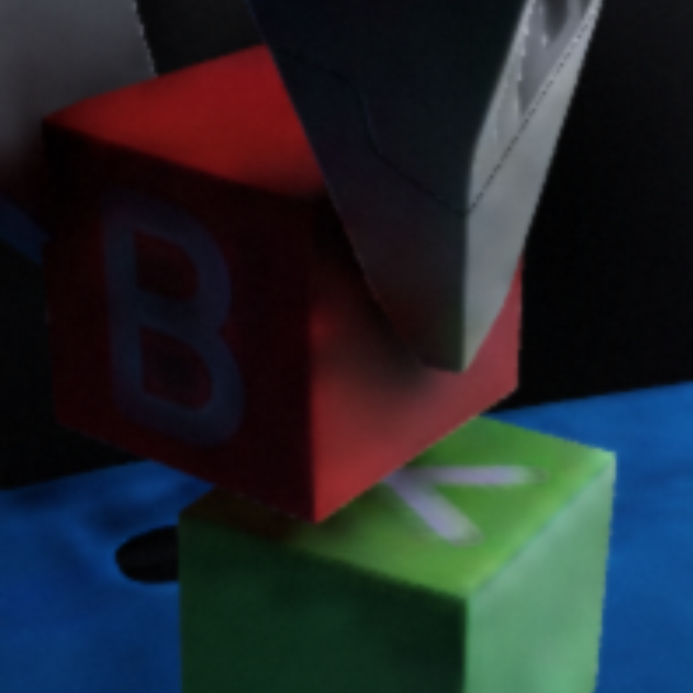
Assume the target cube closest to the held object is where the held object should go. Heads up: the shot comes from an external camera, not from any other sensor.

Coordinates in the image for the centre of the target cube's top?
(411,478)
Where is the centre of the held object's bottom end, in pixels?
(297,407)
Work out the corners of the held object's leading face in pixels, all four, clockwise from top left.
(51,425), (283,307), (520,390), (314,530)
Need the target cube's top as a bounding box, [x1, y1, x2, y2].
[172, 380, 620, 600]
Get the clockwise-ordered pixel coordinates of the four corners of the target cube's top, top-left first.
(172,510), (361,380), (620,451), (472,600)
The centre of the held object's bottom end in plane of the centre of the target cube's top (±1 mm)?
no
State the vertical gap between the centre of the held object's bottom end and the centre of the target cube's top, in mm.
4.7 mm
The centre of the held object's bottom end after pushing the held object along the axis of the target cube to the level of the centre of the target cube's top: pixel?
(297,450)
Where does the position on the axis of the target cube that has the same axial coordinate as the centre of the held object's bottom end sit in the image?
(413,435)
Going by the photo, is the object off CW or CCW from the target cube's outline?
It's off 7° CW.
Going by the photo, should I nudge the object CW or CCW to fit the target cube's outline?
Nudge it 7° CCW.
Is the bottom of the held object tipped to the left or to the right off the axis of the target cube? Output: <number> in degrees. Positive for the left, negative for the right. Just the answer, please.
-1
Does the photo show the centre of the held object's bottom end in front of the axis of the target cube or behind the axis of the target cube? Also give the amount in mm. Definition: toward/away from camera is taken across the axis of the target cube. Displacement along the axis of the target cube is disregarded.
behind, 5.6 mm
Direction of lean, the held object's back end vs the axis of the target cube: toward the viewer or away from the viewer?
toward
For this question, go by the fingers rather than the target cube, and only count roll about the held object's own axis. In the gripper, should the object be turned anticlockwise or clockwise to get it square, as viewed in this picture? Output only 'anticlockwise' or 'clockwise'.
anticlockwise
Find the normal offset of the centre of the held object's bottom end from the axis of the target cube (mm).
11.8 mm
